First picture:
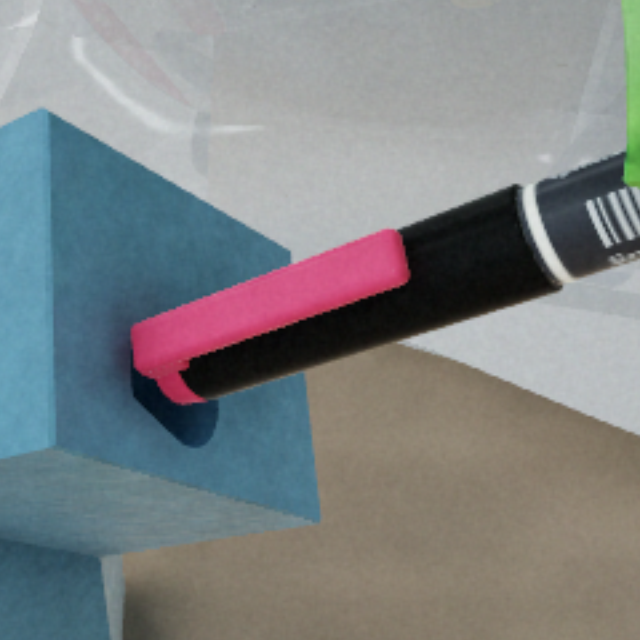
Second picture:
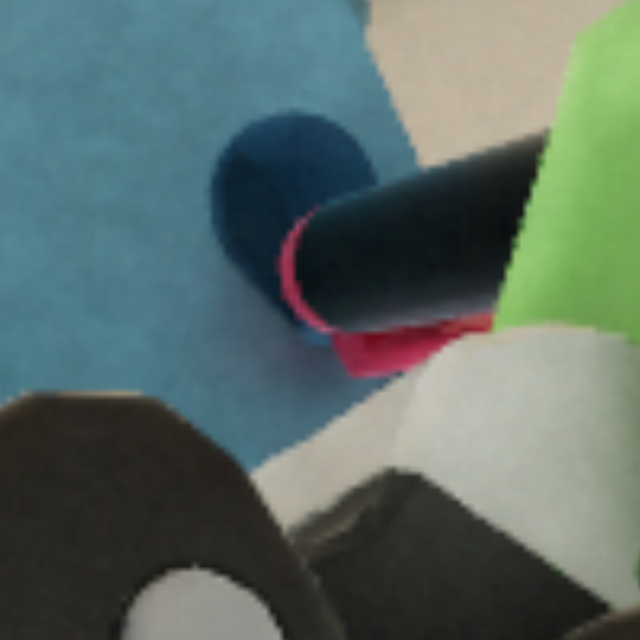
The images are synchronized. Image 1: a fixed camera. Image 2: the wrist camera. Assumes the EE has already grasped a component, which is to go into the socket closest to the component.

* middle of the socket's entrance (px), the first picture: (176, 382)
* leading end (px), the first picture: (163, 361)
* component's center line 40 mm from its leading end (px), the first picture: (488, 247)
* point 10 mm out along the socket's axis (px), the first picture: (245, 364)
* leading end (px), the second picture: (344, 289)
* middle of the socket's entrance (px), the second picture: (307, 223)
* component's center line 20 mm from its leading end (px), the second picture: (466, 260)
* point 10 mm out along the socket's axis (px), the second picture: (369, 203)
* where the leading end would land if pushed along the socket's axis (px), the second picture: (329, 292)
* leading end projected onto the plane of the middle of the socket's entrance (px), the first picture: (147, 365)
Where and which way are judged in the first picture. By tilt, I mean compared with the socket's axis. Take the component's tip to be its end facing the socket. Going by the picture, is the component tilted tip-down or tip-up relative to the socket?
tip-down
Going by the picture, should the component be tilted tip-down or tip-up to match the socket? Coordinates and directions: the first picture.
tip-up
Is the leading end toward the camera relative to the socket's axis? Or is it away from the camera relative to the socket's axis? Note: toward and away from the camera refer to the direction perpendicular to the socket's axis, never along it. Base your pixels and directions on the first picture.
toward
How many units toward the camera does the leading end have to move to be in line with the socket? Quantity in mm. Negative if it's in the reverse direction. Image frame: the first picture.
-5.2
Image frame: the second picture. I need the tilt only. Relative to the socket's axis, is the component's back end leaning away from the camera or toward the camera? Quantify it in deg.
toward, 4 deg
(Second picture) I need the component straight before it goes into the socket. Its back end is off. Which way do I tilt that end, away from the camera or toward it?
Away from the camera.
